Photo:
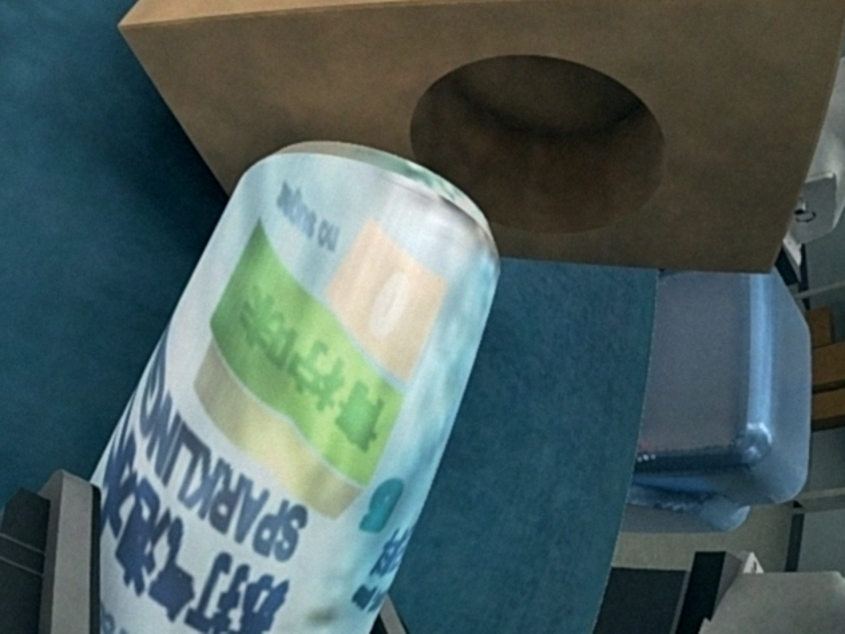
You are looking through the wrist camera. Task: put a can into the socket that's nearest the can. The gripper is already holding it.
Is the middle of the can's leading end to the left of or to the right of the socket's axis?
Left
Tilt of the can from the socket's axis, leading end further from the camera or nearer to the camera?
Nearer
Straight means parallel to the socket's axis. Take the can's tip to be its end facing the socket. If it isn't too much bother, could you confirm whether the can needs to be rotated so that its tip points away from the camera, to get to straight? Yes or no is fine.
Yes
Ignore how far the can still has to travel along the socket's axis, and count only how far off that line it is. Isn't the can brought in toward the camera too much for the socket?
No
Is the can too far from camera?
Yes
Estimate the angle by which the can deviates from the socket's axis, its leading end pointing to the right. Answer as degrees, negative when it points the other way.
1.0
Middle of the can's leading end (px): (376, 209)
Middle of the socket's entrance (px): (535, 157)
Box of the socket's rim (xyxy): [409, 54, 666, 233]
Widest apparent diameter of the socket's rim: 259 px
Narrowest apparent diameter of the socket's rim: 175 px
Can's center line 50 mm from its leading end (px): (281, 443)
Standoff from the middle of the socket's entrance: 19 mm
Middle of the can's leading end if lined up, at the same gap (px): (521, 231)
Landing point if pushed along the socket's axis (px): (402, 141)
